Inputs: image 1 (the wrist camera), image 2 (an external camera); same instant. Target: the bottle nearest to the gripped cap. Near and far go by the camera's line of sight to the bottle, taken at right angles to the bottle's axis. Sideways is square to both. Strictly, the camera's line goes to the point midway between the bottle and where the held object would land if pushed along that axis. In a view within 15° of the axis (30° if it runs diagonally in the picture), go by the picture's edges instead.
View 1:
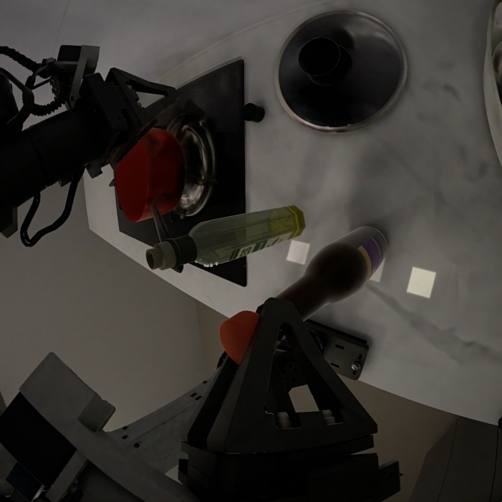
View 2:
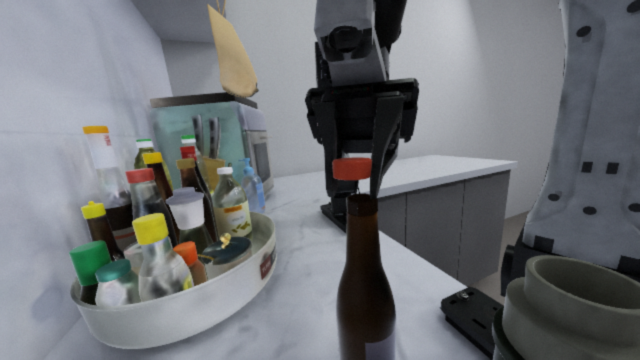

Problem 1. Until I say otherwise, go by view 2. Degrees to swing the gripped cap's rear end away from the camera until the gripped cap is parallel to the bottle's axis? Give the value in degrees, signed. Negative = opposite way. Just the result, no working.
-2
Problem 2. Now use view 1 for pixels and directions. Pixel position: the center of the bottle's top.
(268, 324)
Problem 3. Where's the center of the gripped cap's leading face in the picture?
(256, 333)
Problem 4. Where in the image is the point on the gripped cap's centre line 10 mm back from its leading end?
(243, 342)
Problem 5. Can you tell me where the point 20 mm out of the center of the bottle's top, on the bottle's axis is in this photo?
(246, 339)
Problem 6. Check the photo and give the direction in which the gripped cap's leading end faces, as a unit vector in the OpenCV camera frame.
[0.66, -0.28, 0.70]
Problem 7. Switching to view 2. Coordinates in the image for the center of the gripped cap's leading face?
(352, 176)
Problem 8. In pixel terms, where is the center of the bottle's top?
(361, 197)
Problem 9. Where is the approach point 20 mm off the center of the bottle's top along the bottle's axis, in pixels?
(360, 173)
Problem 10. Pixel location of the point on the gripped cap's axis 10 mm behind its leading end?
(351, 164)
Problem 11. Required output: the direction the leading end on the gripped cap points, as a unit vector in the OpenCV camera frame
[0.06, 0.98, 0.19]
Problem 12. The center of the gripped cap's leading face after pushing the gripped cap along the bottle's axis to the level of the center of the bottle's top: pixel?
(353, 197)
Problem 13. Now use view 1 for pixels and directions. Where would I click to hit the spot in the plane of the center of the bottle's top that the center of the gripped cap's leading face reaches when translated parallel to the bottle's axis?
(275, 320)
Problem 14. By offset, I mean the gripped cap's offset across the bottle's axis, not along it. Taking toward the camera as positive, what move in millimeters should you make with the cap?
-6.8 mm
